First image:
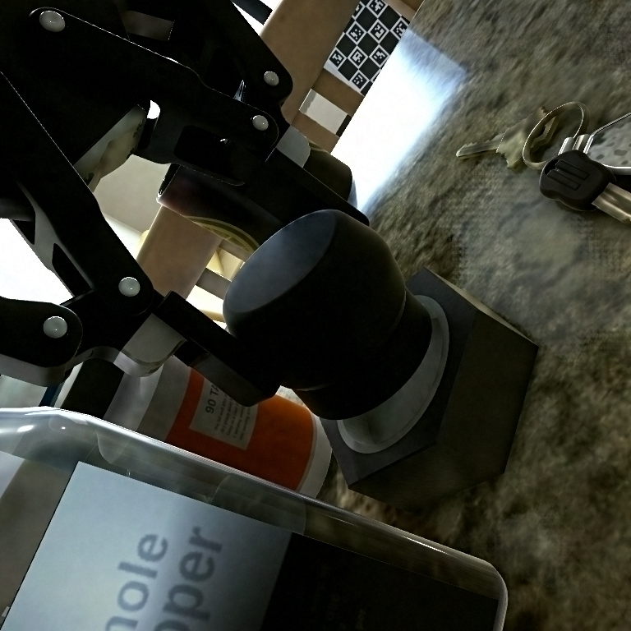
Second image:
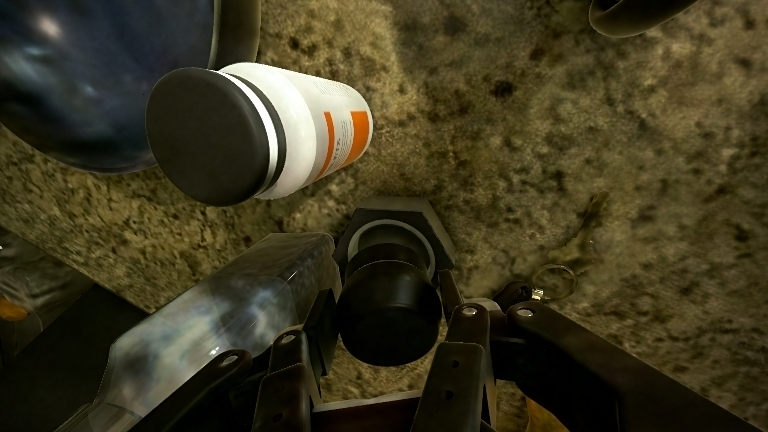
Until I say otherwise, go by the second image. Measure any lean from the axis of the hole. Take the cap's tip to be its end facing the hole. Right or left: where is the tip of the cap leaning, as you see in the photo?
left
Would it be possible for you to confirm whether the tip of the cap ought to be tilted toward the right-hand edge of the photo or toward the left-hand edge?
It ought to be tilted toward the right-hand edge.
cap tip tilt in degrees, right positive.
-17.9
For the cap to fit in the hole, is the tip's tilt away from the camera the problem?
No
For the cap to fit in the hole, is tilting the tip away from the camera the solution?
Yes
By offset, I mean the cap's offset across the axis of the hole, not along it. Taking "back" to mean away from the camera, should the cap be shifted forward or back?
forward
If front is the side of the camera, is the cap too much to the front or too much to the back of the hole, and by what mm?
Too much to the back, 3.0 mm.
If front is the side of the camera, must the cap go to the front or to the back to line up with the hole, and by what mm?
To the front, 3.0 mm.
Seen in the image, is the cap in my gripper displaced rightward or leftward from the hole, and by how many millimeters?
Rightward, 1.4 mm
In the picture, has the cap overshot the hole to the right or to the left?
It has overshot to the right.
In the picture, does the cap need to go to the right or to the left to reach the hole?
It needs to go to the left.
